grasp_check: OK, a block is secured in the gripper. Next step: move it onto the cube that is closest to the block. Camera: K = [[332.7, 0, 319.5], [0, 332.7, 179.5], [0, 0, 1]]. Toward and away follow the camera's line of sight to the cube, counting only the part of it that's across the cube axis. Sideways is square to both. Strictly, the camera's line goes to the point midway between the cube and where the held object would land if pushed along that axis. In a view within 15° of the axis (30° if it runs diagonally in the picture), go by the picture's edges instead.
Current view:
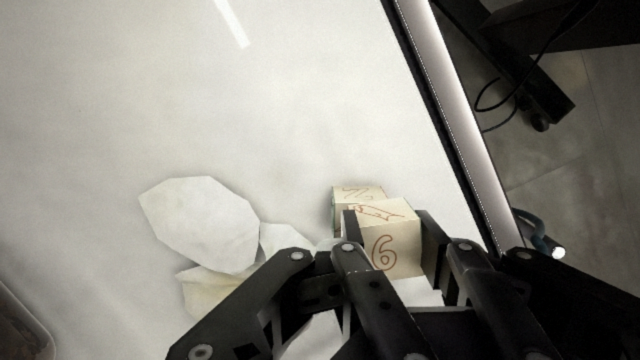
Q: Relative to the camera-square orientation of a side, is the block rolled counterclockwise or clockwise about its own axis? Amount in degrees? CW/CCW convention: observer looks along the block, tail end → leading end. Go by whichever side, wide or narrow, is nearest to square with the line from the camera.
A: 15° clockwise
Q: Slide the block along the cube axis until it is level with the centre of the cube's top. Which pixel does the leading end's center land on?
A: (377, 224)
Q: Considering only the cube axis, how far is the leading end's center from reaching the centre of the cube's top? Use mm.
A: 1.7 mm
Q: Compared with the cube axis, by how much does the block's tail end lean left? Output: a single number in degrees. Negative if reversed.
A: 0
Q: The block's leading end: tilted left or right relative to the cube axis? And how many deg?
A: 0°
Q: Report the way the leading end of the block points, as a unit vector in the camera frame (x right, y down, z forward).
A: [-0.01, -0.28, 0.96]
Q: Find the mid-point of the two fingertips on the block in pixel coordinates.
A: (381, 227)
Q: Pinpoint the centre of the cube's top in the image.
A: (361, 227)
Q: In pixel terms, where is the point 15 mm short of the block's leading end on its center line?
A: (383, 238)
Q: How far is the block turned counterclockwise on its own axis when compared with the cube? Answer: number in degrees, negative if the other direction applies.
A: 9
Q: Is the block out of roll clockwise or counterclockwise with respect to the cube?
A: Counterclockwise
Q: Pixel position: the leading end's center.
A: (378, 226)
